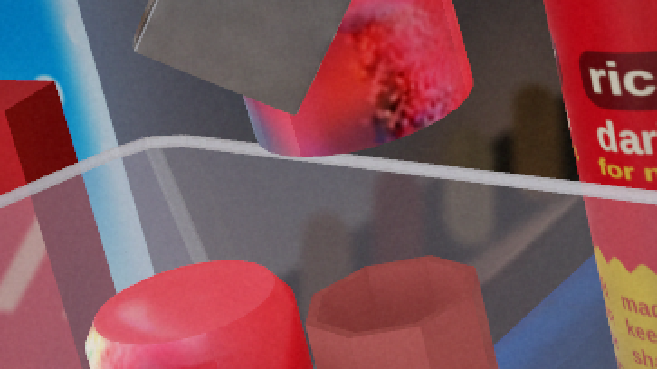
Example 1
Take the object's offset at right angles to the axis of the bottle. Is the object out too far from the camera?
Yes
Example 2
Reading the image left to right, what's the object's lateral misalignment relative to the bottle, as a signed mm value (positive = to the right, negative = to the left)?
+2.3 mm
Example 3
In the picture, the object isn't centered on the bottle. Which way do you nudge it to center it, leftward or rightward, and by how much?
Leftward, 2.3 mm
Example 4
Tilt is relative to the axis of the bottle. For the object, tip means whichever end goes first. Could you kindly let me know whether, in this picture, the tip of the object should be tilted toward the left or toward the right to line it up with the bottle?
The tip should be tilted toward the left.
